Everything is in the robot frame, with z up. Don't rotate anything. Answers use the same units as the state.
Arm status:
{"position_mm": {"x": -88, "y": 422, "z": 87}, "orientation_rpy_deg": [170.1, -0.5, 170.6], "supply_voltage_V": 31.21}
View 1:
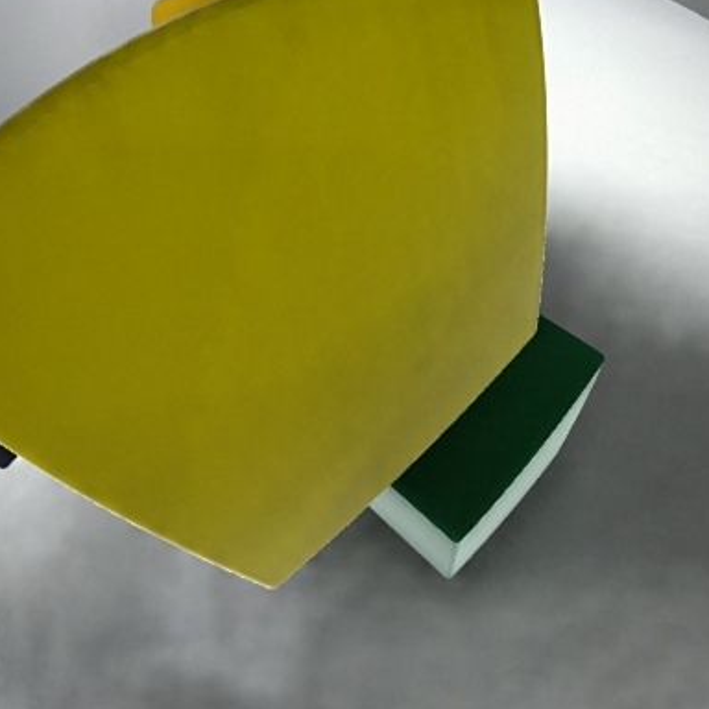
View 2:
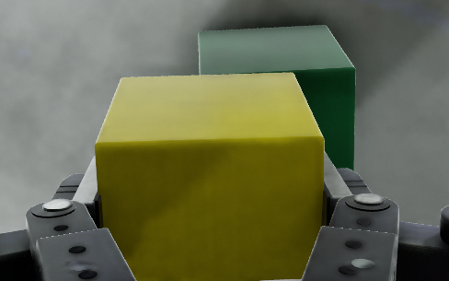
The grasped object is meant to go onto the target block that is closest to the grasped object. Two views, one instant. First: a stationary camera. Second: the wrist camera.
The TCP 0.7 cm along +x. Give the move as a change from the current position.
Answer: {"x": 7, "y": 0, "z": 0}

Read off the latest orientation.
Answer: [170.1, -0.5, 170.6]

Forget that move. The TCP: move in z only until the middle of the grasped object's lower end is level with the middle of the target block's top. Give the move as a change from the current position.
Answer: {"x": 0, "y": 0, "z": -21}
